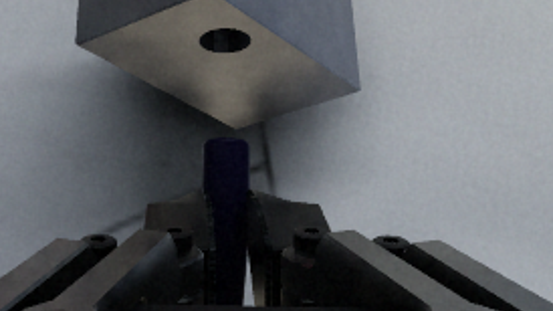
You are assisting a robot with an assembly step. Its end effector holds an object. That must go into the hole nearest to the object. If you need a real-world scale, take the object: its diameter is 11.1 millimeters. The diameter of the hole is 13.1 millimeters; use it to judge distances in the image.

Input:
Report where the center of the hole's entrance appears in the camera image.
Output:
[225, 41]

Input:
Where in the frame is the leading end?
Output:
[226, 142]

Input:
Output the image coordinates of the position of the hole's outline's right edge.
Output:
[251, 40]

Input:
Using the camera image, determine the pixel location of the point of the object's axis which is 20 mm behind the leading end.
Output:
[225, 228]

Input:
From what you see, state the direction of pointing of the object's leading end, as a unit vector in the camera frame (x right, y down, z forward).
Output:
[0.02, -0.93, 0.35]

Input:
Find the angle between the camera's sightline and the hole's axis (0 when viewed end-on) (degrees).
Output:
62

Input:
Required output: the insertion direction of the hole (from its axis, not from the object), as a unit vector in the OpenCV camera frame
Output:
[0.00, -0.85, 0.52]

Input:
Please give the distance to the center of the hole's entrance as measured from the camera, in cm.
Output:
24.0 cm

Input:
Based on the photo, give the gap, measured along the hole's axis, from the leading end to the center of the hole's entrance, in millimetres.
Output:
27.1

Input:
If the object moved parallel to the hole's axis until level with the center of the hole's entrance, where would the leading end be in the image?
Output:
[224, 41]

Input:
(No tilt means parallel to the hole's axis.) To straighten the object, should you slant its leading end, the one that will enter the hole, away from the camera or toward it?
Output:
away

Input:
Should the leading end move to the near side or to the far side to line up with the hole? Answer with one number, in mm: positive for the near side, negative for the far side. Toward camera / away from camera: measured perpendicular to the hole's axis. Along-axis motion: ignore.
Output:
0.1

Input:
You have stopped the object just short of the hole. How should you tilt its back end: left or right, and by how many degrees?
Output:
Right, 2°

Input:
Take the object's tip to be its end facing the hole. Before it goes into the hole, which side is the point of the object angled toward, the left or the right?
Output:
It's angled toward the right.
